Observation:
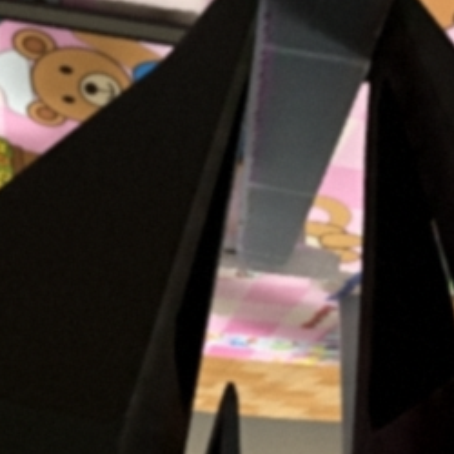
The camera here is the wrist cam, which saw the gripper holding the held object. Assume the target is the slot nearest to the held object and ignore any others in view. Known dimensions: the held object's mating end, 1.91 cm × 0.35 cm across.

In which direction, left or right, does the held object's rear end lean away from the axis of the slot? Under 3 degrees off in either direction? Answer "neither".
Left
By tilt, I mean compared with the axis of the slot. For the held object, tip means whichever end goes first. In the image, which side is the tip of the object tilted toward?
Right
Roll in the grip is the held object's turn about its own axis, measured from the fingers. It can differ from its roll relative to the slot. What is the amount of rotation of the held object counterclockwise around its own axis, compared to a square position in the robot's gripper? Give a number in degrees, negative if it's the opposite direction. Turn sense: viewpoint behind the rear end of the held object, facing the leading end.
-5
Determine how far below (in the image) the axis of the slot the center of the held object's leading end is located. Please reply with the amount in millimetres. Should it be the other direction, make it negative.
1.3
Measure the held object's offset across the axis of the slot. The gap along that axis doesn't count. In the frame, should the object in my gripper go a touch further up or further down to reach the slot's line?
up
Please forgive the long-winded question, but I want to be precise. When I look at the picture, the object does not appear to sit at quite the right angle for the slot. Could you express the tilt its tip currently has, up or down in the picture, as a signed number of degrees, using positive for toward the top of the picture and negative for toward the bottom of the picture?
-19°
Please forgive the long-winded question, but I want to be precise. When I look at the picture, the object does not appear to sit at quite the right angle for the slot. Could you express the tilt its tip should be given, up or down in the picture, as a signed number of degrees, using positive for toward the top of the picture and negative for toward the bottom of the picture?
+19°
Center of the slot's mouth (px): (248, 257)
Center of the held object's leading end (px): (260, 260)
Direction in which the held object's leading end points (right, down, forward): [-0.07, 0.50, 0.86]
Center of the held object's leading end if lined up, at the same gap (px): (249, 257)
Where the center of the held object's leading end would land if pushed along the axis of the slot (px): (259, 260)
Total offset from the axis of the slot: 4.5 mm
